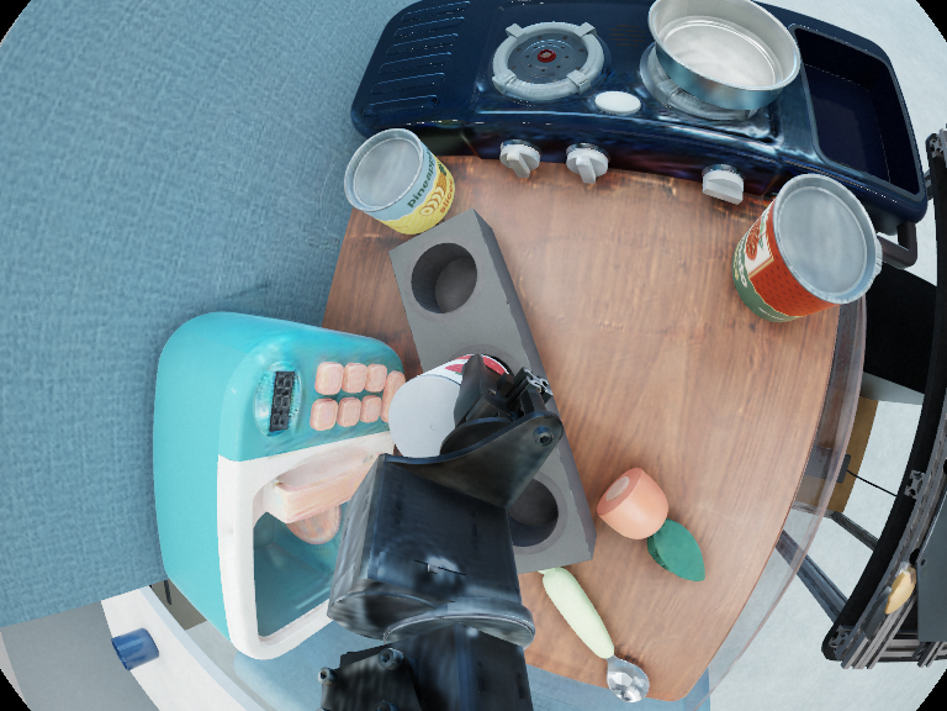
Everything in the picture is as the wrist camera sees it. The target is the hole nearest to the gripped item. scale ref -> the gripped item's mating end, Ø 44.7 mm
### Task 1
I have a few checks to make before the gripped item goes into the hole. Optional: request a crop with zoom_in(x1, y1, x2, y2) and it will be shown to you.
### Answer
zoom_in(380, 300, 550, 470)
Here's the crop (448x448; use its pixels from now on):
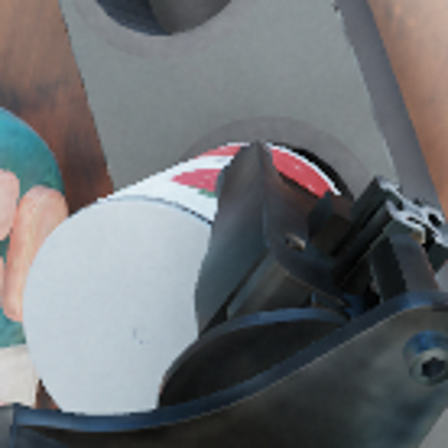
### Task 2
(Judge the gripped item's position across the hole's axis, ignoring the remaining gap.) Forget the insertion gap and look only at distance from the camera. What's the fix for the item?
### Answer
Move it away from the camera.
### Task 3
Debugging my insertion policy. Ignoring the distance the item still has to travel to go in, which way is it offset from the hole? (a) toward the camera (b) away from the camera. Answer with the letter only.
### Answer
a
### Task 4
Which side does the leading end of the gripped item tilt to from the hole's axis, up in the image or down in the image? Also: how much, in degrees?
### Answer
12 deg up
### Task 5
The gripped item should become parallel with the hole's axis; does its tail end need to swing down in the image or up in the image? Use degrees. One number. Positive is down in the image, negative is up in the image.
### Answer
-12
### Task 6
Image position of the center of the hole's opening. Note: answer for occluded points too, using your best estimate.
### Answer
(265, 244)
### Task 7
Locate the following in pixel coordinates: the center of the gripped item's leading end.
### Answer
(256, 244)
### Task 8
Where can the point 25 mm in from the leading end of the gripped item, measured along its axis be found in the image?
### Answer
(216, 276)
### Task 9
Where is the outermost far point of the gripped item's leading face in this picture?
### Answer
(163, 257)
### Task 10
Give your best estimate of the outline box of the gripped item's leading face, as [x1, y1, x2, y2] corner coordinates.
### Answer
[160, 141, 357, 341]
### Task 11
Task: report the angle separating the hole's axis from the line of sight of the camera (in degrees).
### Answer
20
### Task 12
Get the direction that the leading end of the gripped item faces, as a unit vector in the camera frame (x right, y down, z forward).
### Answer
[0.32, -0.16, 0.94]
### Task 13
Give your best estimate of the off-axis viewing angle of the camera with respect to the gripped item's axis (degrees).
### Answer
23
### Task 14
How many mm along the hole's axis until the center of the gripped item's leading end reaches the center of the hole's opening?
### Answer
11 mm
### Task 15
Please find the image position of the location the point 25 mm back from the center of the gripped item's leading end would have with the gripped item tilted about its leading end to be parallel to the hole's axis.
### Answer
(210, 250)
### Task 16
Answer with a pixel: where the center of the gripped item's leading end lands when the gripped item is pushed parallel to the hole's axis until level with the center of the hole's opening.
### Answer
(273, 241)
